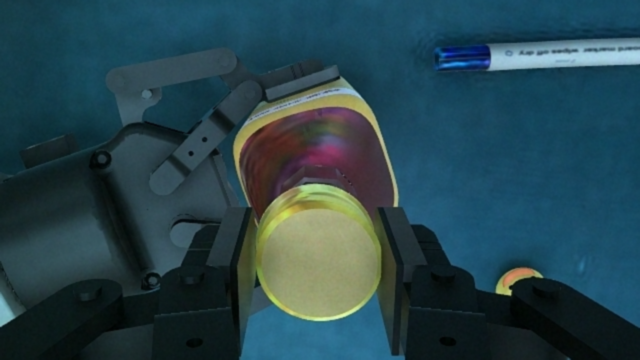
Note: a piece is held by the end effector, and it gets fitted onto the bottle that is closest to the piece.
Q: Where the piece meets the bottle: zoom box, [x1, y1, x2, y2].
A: [230, 120, 410, 300]
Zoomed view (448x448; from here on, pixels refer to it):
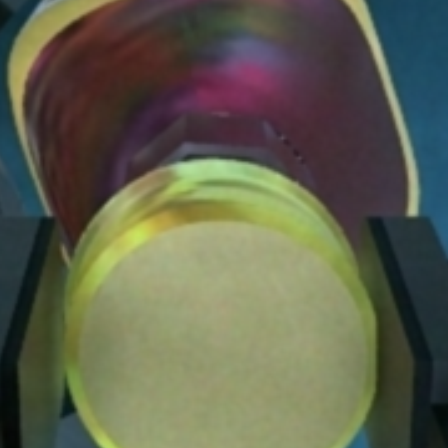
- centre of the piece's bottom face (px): (213, 300)
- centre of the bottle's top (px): (218, 242)
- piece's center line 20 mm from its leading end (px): (217, 350)
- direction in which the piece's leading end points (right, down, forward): [-0.03, -0.15, 0.99]
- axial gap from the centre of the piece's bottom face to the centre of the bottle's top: 24.8 mm
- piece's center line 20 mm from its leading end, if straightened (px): (216, 366)
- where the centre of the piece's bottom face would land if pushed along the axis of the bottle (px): (210, 237)
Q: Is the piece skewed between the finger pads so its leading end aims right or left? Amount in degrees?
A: 0°
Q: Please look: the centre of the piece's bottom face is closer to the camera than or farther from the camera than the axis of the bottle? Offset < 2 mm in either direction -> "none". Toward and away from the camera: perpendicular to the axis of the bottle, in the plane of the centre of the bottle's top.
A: none
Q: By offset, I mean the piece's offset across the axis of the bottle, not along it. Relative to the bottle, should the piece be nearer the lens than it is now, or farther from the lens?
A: Farther
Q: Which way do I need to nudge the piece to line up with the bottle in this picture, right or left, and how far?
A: Right, 1.0 mm
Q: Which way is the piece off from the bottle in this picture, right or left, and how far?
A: Left, 1.0 mm
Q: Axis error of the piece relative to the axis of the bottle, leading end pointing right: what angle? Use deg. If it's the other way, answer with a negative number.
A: -1
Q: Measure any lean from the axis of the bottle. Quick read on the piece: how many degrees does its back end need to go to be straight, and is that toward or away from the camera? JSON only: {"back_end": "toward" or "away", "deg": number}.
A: {"back_end": "away", "deg": 5}
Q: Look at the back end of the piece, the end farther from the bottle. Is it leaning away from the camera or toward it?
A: Toward it
